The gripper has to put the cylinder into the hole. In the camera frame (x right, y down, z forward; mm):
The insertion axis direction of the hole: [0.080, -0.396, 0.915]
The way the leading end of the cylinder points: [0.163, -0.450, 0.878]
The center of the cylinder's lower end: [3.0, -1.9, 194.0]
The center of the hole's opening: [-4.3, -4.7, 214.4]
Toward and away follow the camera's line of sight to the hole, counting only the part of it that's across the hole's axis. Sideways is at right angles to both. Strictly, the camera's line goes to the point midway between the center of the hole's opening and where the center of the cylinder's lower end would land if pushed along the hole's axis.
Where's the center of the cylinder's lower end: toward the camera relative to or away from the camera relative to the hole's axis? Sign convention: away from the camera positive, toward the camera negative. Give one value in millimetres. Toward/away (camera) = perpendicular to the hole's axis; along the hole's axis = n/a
-7
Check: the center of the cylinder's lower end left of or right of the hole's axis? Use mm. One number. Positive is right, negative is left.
8
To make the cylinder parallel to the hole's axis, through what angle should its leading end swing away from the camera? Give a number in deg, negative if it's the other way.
5
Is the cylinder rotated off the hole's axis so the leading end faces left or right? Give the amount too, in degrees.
Right, 4°
